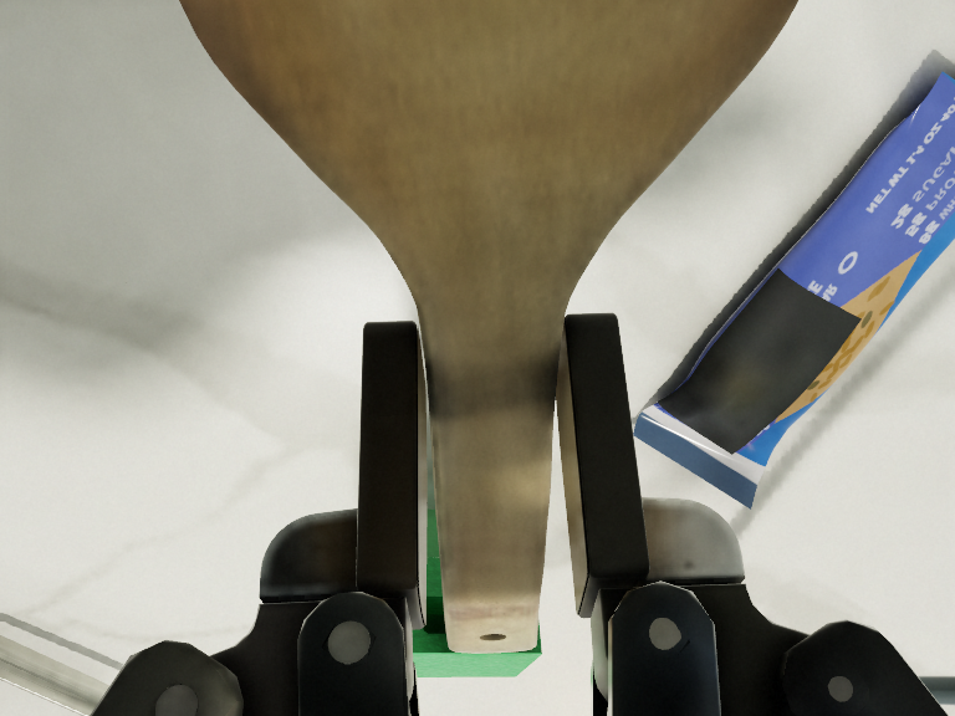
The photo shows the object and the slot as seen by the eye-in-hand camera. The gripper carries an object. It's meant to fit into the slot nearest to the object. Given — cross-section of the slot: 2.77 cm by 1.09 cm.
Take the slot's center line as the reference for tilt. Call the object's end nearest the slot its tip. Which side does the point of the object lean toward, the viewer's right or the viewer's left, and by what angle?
The viewer's right, 15°
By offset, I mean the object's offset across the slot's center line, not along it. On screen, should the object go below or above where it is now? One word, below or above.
above
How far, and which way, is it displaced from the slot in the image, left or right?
7.3 mm right
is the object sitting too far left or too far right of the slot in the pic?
too far right
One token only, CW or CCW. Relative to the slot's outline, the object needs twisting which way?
CCW
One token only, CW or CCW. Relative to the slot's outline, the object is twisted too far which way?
CW
